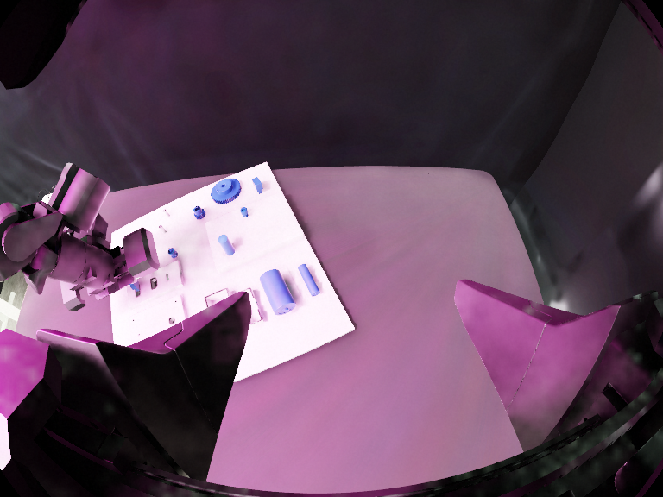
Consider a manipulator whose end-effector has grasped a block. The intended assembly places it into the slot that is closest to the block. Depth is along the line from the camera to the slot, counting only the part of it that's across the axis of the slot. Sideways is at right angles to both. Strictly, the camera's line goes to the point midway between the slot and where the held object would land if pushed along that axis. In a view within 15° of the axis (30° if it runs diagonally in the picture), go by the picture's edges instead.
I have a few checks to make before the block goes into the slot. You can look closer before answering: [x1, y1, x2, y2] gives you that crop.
[70, 240, 170, 340]
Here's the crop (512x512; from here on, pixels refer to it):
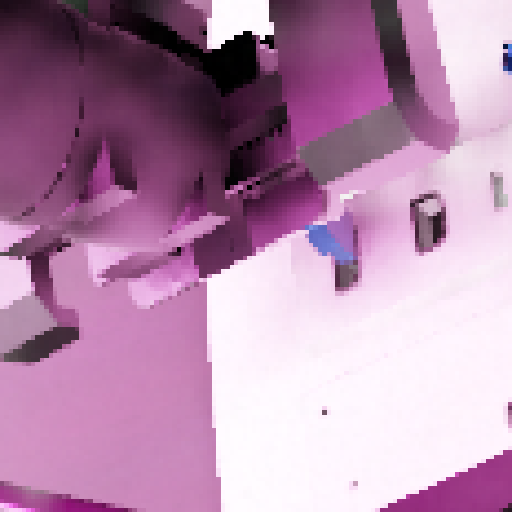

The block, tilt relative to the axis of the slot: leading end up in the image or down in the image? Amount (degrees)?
Unclear from this view: probably between 6° up and 22° down. A closer look or another angle would help.

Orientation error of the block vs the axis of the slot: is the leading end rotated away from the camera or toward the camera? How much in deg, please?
Hard to tell from this view: somewhere between 25° toward and 3° away. A closer look or another angle would help.

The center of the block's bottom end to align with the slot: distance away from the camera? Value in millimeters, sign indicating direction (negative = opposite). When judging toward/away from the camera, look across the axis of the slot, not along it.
-3.8

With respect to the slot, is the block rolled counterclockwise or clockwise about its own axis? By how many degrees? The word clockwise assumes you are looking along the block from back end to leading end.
Unclear from this view: probably between 23° clockwise and 5° counterclockwise. I'd look again from closer, or from another side.
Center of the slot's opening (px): (346, 261)
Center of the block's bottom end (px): (347, 239)
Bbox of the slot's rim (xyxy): [336, 232, 356, 289]
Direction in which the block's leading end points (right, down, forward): [0.04, 0.54, 0.84]
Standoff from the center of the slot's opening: 1.2 mm
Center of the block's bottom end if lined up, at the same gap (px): (344, 259)
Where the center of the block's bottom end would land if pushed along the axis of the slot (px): (349, 241)
